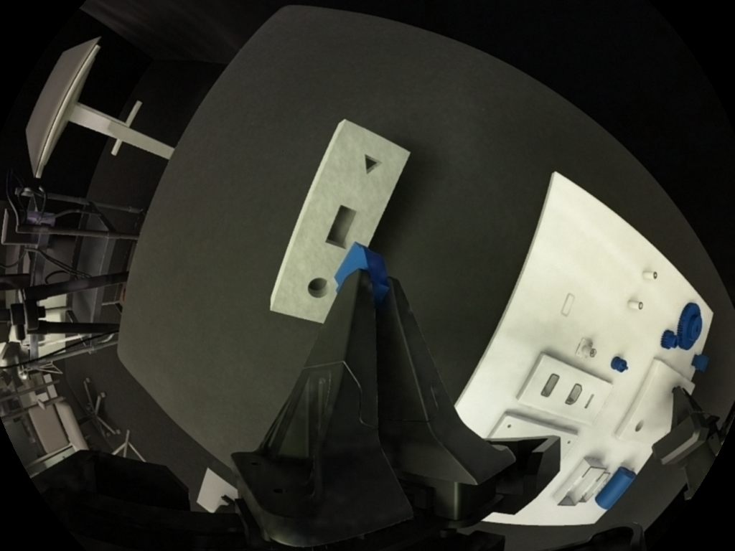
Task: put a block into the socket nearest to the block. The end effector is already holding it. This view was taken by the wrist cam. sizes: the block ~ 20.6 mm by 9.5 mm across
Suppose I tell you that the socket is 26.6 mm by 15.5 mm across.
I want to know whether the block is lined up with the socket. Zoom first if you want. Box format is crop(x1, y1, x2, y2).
crop(270, 170, 420, 320)
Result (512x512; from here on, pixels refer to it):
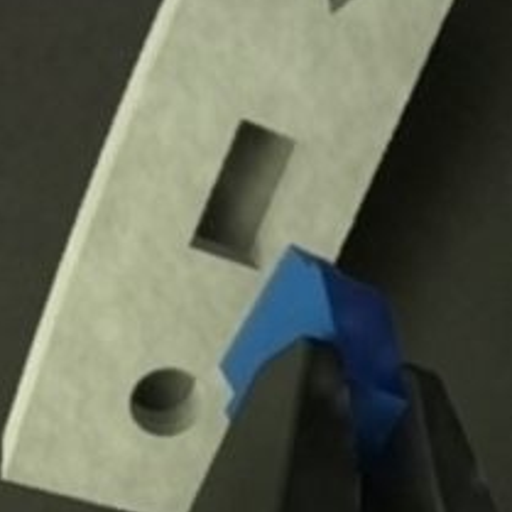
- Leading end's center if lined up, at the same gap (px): (359, 314)

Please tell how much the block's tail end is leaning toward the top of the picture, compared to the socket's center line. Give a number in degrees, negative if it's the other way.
-7
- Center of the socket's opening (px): (251, 196)
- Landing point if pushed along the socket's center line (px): (194, 195)
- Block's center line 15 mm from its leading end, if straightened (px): (306, 362)

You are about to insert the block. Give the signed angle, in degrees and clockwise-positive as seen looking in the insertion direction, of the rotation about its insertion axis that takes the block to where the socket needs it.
-6°

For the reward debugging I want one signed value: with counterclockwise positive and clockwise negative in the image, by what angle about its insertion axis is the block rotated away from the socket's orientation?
-6°

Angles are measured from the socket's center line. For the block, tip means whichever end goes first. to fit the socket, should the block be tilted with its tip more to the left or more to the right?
right

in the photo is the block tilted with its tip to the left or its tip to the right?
left
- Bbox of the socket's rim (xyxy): [188, 118, 314, 271]
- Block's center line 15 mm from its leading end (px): (317, 375)
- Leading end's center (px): (274, 314)

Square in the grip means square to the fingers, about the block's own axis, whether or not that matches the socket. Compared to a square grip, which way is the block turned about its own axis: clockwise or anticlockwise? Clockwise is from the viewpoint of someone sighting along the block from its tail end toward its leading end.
Clockwise

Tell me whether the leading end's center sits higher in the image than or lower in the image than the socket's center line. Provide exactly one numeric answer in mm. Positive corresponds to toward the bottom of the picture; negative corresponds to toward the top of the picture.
-1

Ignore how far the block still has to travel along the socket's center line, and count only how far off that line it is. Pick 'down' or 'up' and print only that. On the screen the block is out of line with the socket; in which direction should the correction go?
down

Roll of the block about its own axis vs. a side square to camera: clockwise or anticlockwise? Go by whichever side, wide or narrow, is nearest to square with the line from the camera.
Anticlockwise
